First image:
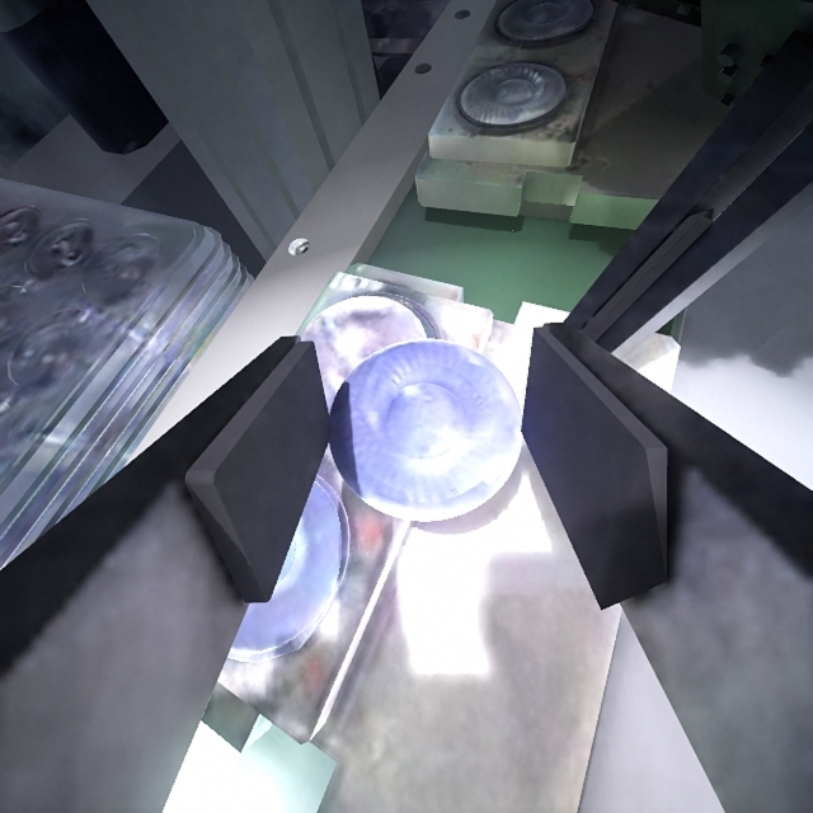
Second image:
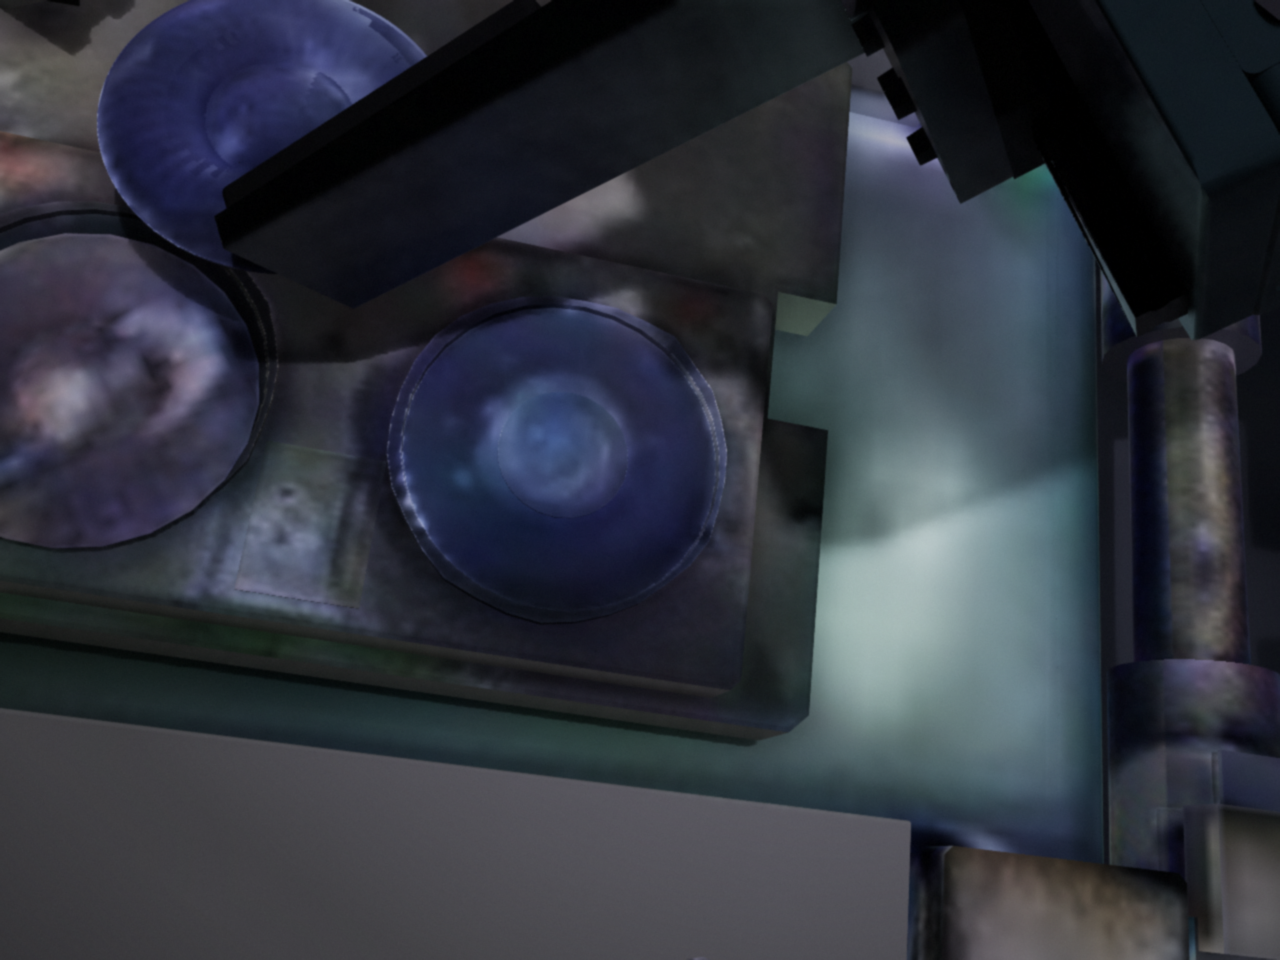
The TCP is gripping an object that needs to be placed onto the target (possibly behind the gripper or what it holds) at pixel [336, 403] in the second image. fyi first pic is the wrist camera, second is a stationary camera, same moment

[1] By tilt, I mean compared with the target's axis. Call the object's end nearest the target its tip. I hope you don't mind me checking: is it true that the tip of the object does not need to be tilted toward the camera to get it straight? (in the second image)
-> Yes

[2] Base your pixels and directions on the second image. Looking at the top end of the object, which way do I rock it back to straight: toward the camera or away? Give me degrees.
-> Toward the camera, 5.1°

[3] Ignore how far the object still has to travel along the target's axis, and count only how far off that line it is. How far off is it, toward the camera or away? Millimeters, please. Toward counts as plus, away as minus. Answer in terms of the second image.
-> -32.1 mm

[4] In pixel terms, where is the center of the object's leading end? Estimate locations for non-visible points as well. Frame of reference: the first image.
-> (423, 420)

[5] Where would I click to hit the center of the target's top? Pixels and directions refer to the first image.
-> (323, 446)

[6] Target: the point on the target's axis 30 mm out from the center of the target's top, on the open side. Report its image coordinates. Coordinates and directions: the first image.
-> (272, 407)

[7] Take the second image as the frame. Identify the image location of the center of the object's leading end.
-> (282, 123)

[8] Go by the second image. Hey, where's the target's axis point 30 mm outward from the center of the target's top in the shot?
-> (337, 317)

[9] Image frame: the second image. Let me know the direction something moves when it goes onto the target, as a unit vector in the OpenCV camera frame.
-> [-0.23, 0.28, 0.93]

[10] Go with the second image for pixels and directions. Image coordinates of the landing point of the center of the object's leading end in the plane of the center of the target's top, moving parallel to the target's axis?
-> (287, 197)

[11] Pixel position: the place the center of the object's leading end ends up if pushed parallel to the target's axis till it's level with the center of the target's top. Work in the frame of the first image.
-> (431, 444)
